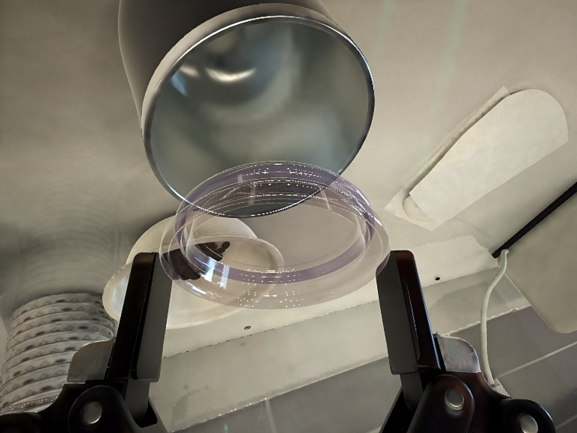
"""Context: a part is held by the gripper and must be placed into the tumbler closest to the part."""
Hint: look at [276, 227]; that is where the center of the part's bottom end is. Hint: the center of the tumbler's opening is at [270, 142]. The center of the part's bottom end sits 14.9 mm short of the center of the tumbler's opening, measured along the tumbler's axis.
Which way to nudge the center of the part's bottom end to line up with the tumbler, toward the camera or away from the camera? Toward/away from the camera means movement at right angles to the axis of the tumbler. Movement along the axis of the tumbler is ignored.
Toward
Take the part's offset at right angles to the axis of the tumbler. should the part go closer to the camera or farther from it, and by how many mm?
closer to the camera, 27 mm
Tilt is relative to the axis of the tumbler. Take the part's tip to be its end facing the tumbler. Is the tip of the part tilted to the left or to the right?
The tip is tilted to the right.
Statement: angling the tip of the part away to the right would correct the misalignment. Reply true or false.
false
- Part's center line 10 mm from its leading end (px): [276, 250]
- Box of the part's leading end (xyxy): [181, 160, 367, 270]
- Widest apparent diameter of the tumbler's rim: 228 px
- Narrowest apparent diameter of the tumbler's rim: 179 px
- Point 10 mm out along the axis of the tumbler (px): [279, 162]
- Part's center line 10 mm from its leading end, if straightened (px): [284, 248]
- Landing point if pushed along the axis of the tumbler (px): [264, 199]
